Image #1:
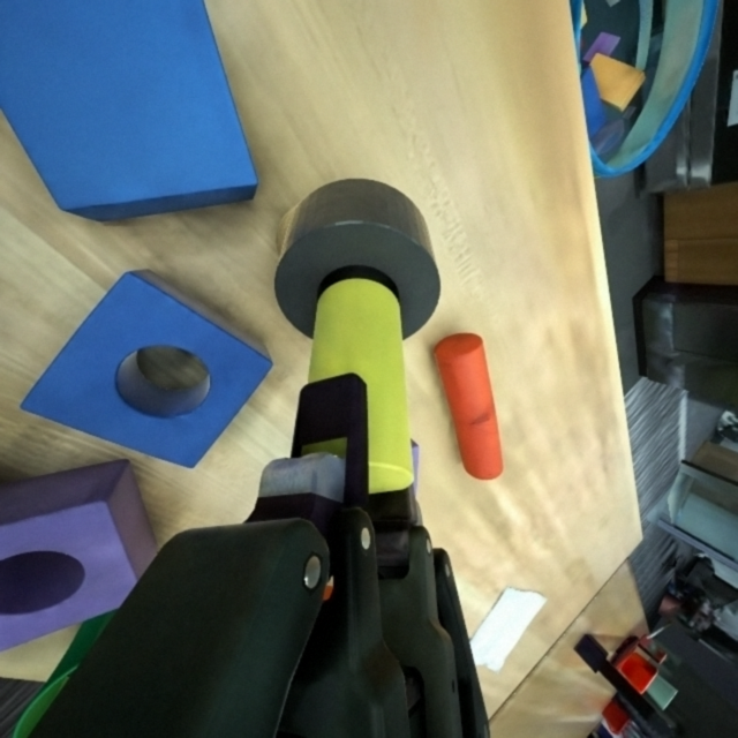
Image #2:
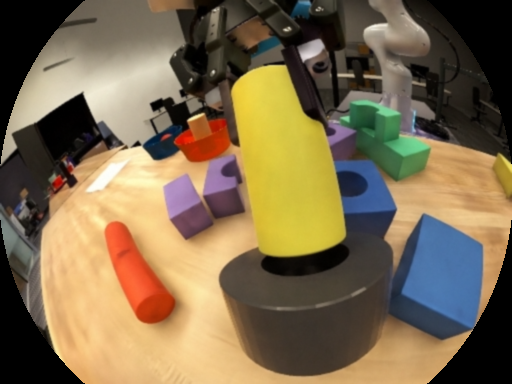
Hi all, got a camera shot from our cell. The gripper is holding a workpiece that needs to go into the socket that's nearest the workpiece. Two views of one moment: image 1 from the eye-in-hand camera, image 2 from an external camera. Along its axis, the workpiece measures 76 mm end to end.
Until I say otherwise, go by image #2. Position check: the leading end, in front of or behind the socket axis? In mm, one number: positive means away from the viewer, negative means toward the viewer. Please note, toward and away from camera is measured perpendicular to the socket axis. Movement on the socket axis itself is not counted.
0

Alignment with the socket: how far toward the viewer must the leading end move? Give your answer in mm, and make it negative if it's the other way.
0

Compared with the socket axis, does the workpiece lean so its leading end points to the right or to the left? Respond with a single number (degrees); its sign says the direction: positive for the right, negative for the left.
0

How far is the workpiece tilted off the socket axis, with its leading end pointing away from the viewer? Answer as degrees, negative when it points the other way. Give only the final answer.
-1

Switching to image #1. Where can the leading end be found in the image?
(358, 311)

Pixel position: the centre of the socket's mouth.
(358, 301)

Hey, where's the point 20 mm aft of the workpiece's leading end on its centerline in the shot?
(358, 345)

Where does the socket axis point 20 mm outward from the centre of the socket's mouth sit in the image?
(358, 333)

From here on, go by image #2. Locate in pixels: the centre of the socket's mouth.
(304, 255)

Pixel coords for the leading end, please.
(302, 241)

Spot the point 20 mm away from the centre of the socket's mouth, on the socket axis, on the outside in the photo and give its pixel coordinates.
(297, 212)

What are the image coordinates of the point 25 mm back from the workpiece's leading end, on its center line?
(292, 185)

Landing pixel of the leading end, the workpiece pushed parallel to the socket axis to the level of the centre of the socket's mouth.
(304, 255)

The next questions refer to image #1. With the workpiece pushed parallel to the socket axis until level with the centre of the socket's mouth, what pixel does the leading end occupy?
(358, 301)
